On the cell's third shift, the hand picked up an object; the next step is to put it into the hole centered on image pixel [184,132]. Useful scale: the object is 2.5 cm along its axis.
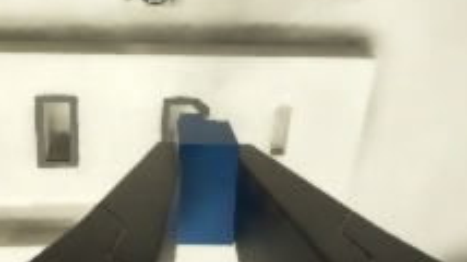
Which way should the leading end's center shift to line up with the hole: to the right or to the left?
left
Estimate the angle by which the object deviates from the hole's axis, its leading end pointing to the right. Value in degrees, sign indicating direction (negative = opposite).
1
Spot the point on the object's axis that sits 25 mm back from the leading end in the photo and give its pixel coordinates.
(206, 195)
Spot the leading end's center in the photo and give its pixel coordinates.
(196, 148)
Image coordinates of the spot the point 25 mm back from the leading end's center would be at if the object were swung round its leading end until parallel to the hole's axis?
(213, 216)
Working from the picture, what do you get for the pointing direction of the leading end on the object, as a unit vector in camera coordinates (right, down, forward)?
[-0.02, -0.21, 0.98]
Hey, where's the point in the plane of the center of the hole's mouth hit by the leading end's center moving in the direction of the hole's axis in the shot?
(184, 100)
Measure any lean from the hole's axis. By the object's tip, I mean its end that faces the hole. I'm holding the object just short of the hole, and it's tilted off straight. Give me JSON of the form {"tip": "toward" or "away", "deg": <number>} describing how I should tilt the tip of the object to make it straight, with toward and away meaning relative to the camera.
{"tip": "toward", "deg": 12}
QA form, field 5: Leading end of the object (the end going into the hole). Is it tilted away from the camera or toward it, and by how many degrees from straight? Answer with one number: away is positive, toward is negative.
12°
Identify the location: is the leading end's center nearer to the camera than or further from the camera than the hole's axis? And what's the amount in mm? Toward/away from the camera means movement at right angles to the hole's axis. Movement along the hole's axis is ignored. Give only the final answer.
nearer, 10.5 mm
